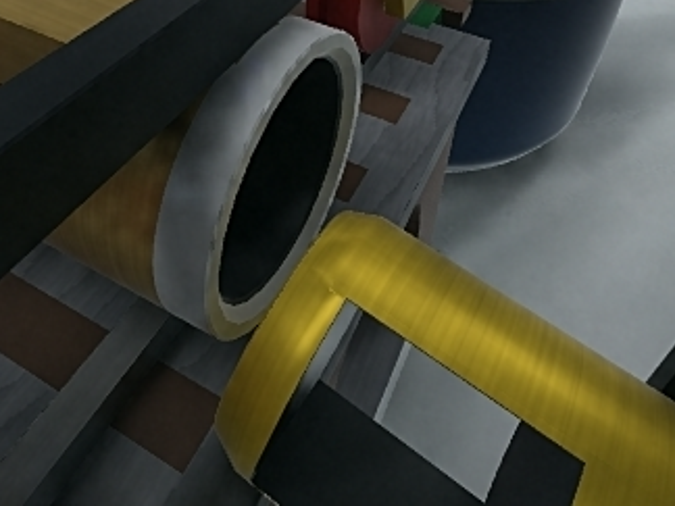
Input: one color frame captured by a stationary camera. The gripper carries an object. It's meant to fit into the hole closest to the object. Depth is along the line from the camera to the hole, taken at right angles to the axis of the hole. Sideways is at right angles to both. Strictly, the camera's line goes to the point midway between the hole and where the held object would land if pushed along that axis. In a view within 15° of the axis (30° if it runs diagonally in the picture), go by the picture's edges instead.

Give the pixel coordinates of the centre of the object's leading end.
(286,312)

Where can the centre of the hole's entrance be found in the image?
(296,178)

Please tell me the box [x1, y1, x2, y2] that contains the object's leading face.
[209, 205, 348, 433]

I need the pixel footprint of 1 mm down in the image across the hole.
7.9

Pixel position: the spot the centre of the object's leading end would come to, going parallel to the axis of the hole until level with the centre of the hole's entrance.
(251,294)

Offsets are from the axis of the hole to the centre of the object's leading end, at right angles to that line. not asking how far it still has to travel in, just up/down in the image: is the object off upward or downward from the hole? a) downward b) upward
a

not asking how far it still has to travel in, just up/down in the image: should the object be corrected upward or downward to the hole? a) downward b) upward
b

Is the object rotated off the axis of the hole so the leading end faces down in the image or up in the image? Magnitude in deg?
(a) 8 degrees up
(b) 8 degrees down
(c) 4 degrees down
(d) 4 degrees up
a

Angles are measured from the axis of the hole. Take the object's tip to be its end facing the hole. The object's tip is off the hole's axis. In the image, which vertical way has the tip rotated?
Up

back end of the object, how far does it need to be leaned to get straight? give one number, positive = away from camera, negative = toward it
-6°

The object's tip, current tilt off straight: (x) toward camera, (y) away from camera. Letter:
x
